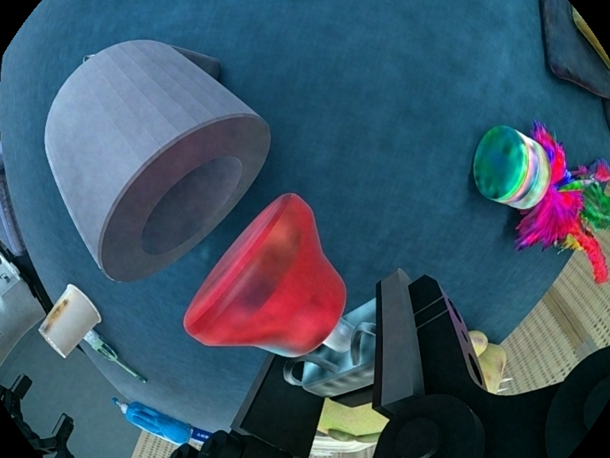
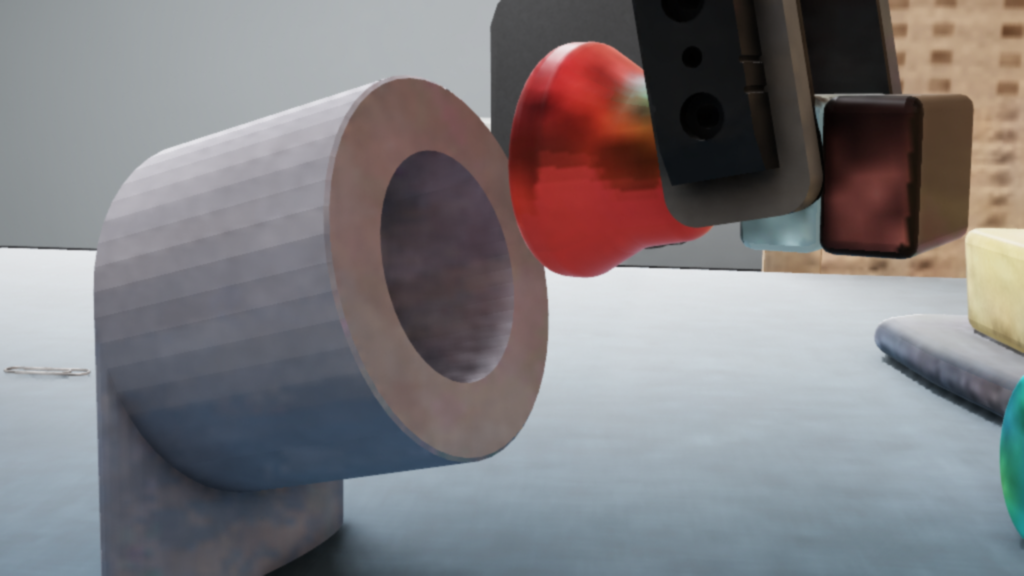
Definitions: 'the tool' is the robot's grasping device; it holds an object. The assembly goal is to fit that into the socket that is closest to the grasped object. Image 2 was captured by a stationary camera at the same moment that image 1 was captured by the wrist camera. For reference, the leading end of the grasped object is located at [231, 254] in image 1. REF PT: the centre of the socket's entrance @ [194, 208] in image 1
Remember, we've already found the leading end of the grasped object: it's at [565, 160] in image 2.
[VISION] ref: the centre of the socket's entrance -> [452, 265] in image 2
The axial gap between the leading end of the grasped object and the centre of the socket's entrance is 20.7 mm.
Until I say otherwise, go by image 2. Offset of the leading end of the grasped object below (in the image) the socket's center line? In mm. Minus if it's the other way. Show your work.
Leading end at [565, 160], socket at [452, 265]
Gap along the axis ≈ 20.7 mm
Pushed straight in, it lands at [465, 186]
Its miss has a component of 74.1 px up in the image
Scale that way ≈ 5.7 px/mm
Offset = 74.1 / 5.7 = 13.0 mm
Answer: -13.0

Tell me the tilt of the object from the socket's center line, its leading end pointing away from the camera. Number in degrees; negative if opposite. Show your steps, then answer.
If it were straight, the object would be seen about 64° from end-on
It's seen about 59° from end-on
Its rear end leans 64 - 59 = 5° toward the camera, so its leading end points away from the camera
Answer: 5

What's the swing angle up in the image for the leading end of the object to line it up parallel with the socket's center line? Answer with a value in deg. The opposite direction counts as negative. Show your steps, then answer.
Leading end at [565, 160]
50 mm back along its center line: [852, 168]
If it were straight, that would be at [852, 85]
The difference has a component of 81.0 px down in the image
At about 6.63 px/mm, that's 81.0 / 6.63 = 12.2 mm
Its rear end leans asin(12.2 / 50) = 14° that way, so its leading end points up in the image
Answer: -14

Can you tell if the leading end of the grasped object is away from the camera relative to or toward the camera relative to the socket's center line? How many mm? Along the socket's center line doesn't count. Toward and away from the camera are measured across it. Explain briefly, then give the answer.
Image 2: leading end at [565, 160], socket at [452, 265]
Image 1: leading end at [231, 254], socket at [194, 208]
Let g be the gap along the axis, d the offset away from image 2's camera, and s the offset downward in image 2
s ≈ -13.0 mm
In image 2 it looks 22.9 mm out along the axis: 0.85 g + 0.53 d + 0.02 s = 22.9
In image 1 it looks 13.0 mm out along the axis: 0.93 g - 0.25 d + 0.27 s = 13.0
Solving: g = 20.6 mm, d = 10.6 mm
Answer: away, 10.6 mm
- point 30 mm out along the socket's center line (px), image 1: [262, 279]
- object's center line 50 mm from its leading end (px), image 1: [368, 353]
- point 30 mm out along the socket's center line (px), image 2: [606, 231]
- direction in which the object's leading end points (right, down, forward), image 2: [-0.84, -0.08, 0.54]
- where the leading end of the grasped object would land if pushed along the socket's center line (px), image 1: [175, 193]
